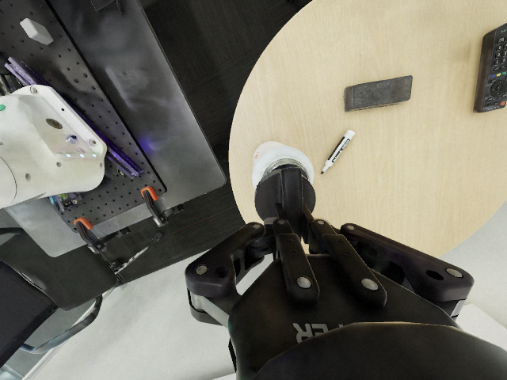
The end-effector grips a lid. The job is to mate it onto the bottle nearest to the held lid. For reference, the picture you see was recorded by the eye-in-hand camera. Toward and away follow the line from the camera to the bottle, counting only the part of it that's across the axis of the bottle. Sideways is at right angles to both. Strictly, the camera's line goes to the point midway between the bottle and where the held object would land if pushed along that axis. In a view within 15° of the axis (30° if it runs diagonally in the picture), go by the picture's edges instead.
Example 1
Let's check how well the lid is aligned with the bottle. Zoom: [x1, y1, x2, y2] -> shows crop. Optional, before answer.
[220, 130, 330, 240]
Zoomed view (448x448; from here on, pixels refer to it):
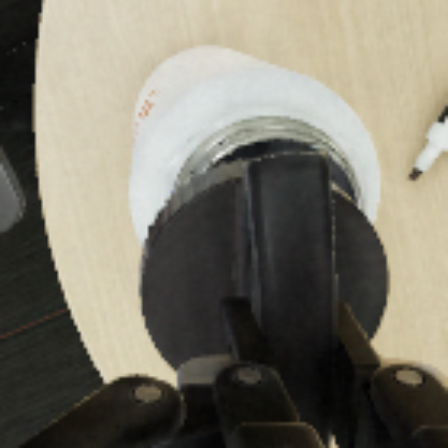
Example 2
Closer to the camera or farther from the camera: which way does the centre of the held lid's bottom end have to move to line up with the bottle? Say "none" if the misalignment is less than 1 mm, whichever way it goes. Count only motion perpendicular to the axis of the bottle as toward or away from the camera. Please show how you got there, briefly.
Leading end at (252, 267), bottle at (272, 224)
Gap along the axis ≈ 12.5 mm
Pushed straight on, it lands at (246, 253)
Its miss has a component of 13.6 px farther from the camera
Scale that way ≈ 2.99 px/mm
Offset = 13.6 / 2.99 = 4.5 mm
So: closer
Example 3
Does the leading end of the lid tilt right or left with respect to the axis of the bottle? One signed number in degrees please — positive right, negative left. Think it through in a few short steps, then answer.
Leading end at (252, 267)
50 mm back along its center line: (284, 343)
If it were straight, that would be at (285, 341)
The difference has a component of 2.3 px left
At about 4.34 px/mm, that's 2.3 / 4.34 = 0.5 mm
Its tail end leans asin(0.5 / 50) = 1° that way, so its leading end points right
So: +1
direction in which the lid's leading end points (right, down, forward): [0.01, -0.32, 0.95]
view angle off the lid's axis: 22°
